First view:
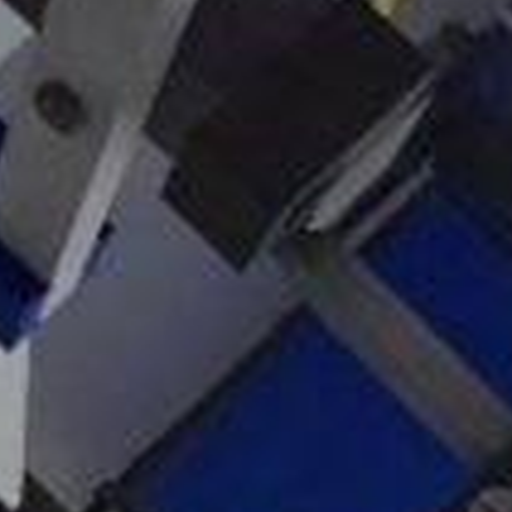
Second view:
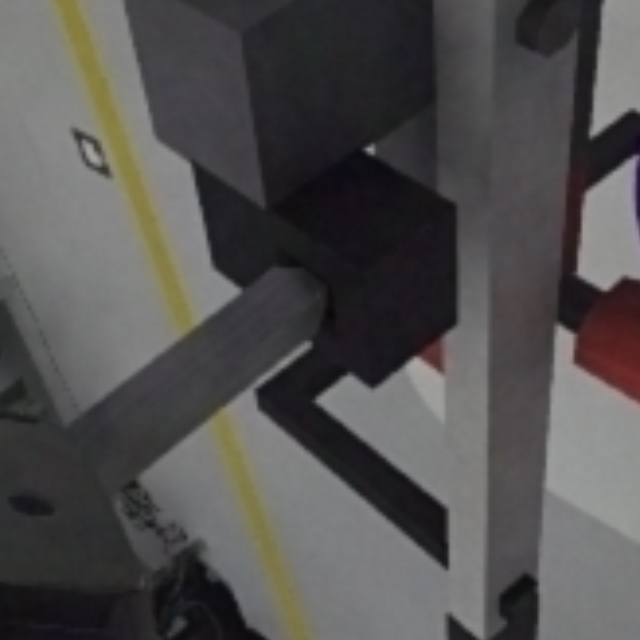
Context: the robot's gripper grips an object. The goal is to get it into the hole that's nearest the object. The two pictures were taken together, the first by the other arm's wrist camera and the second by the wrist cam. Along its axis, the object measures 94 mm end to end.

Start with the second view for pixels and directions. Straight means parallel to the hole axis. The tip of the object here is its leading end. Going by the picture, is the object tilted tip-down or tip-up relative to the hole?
tip-up
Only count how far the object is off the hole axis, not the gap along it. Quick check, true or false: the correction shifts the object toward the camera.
False
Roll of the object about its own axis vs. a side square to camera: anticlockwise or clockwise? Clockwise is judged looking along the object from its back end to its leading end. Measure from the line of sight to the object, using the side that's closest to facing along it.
anticlockwise
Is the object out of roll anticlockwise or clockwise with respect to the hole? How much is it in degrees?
5° clockwise
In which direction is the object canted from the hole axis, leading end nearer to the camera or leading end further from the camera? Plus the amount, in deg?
0°
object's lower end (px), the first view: (292, 241)
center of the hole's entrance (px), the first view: (313, 195)
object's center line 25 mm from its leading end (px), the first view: (396, 344)
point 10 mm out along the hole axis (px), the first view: (356, 235)
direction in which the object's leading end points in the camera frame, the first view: [-0.71, -0.70, 0.12]
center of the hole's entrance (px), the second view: (305, 291)
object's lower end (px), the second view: (314, 285)
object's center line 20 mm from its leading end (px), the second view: (218, 360)
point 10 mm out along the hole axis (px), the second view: (259, 324)
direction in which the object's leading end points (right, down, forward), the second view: [0.78, -0.56, 0.29]
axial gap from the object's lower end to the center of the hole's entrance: 2 mm
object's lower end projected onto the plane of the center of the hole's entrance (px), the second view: (326, 276)
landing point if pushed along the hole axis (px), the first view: (282, 231)
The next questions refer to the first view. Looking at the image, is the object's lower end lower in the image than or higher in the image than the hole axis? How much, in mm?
8 mm lower
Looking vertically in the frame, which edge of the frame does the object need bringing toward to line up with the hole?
The top edge
